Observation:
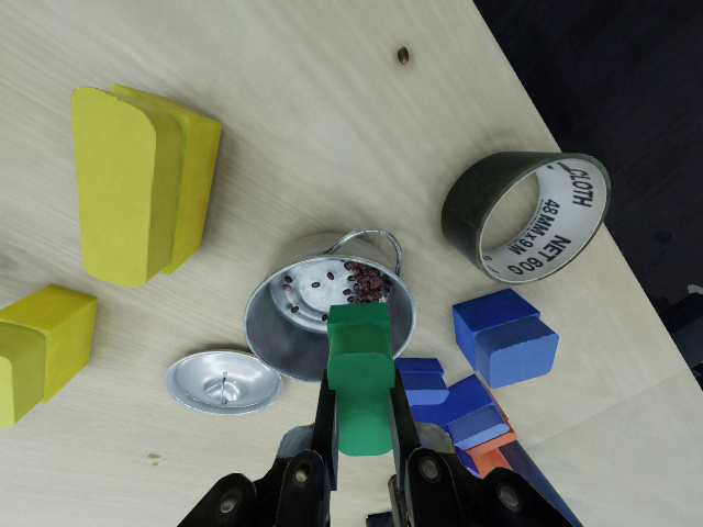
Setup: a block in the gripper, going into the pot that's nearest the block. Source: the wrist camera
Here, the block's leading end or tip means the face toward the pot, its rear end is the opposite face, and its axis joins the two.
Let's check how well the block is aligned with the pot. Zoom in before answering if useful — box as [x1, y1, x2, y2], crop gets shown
[120, 110, 500, 490]
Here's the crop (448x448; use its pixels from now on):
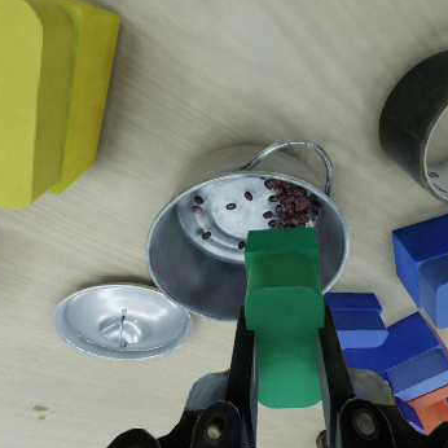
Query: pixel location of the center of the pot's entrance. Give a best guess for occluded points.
(251, 262)
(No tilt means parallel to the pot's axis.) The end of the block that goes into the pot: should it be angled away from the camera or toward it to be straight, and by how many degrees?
Toward the camera, 12°
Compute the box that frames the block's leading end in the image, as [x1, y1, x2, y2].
[247, 226, 314, 331]
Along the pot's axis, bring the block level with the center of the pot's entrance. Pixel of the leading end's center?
(278, 250)
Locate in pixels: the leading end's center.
(283, 283)
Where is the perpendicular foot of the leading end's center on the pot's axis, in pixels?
(253, 295)
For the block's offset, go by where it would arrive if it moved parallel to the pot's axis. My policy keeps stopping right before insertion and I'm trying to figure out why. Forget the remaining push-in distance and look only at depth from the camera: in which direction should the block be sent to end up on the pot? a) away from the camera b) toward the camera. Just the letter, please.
a
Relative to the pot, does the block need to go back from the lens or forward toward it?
Back from the lens, 6.7 mm.
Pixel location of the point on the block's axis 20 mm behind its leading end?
(285, 313)
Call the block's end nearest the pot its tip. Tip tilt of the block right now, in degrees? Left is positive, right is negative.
-5°
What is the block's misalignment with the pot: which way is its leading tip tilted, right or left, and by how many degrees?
Right, 5 degrees
